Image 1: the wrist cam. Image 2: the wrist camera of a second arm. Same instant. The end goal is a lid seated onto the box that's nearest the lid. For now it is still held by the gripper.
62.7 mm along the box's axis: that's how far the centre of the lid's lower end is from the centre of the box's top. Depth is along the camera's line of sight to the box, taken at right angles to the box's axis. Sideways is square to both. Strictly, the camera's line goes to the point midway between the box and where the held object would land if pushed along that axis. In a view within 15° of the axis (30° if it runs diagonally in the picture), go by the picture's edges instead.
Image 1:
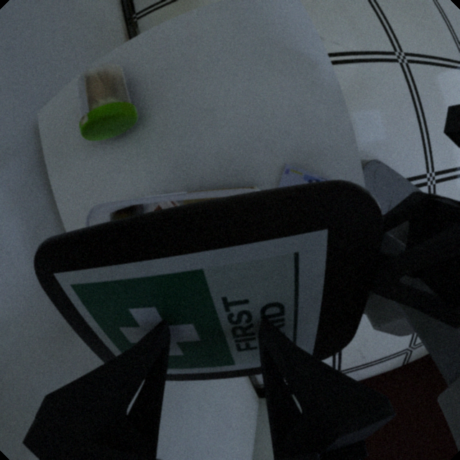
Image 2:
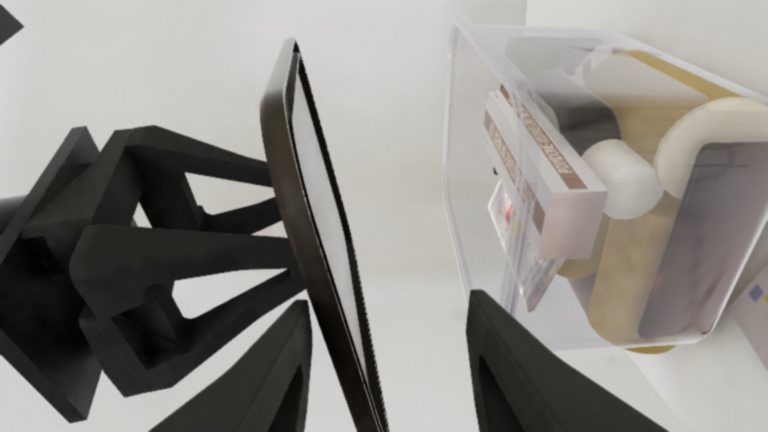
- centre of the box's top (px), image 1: [172, 271]
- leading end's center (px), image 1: [205, 321]
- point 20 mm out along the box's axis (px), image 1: [163, 283]
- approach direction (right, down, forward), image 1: [0.14, -0.31, 0.94]
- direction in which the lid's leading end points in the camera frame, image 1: [-0.04, -0.45, 0.89]
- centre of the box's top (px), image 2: [464, 167]
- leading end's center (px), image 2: [335, 209]
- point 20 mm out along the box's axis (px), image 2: [426, 168]
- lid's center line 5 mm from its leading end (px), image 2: [324, 212]
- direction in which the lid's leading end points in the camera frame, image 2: [0.97, -0.25, 0.04]
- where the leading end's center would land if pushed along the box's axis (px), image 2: [481, 206]
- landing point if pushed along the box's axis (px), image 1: [224, 268]
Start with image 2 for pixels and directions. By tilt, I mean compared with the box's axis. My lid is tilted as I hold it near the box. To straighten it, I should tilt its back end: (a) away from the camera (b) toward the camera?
a
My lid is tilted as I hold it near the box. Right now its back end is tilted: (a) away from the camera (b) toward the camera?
b
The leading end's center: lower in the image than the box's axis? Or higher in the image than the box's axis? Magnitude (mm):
18.4 mm lower
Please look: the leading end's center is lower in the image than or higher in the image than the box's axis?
lower
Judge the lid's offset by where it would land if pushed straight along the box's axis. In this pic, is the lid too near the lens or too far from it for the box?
Too near
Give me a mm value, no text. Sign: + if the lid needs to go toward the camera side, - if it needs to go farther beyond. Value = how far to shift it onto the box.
-41.4
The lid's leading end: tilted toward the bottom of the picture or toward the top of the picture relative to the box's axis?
up
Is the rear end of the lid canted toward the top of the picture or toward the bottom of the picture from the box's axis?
down
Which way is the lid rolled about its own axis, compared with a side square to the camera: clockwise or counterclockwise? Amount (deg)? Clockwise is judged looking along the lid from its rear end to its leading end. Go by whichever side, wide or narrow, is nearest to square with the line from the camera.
25° clockwise
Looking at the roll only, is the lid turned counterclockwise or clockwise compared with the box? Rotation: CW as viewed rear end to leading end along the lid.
counterclockwise
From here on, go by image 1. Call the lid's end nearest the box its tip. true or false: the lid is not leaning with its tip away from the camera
true
